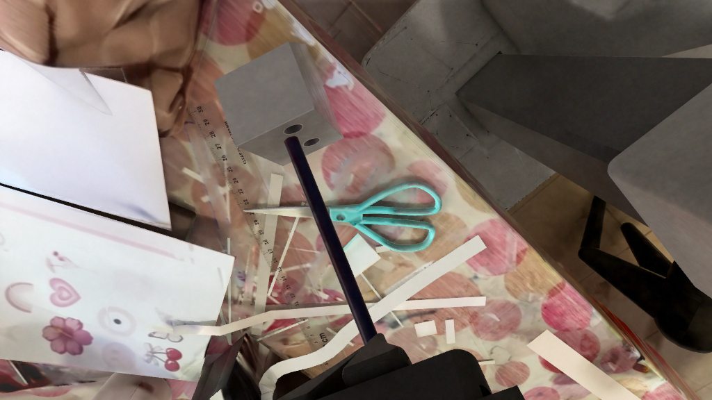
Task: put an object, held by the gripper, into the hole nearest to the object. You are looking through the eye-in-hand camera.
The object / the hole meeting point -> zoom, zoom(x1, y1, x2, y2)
zoom(230, 90, 330, 190)
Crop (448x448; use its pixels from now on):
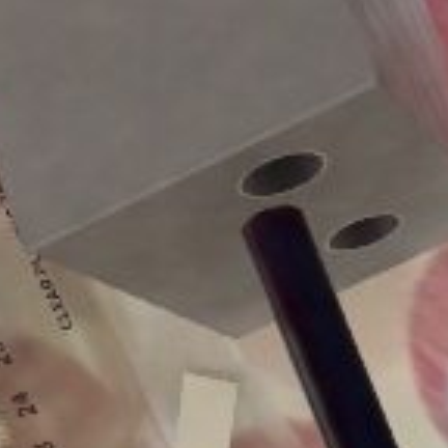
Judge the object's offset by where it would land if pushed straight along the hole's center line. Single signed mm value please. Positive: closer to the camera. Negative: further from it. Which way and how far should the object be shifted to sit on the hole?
-1.8
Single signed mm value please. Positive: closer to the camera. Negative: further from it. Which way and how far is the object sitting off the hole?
1.8
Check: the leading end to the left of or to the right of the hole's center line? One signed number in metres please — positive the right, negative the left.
-0.0034
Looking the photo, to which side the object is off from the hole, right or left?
Left
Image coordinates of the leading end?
(270, 219)
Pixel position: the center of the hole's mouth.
(282, 175)
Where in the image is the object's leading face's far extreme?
(275, 232)
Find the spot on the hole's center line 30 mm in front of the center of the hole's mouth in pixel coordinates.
(363, 389)
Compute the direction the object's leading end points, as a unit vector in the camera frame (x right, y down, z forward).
[-0.38, -0.90, 0.18]
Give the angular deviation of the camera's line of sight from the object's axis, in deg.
66.9
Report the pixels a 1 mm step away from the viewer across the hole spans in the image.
3.2
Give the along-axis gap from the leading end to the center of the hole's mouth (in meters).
0.0058
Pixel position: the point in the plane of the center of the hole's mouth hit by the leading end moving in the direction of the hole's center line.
(255, 178)
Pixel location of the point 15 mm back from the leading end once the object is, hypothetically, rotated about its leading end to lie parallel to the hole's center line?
(310, 327)
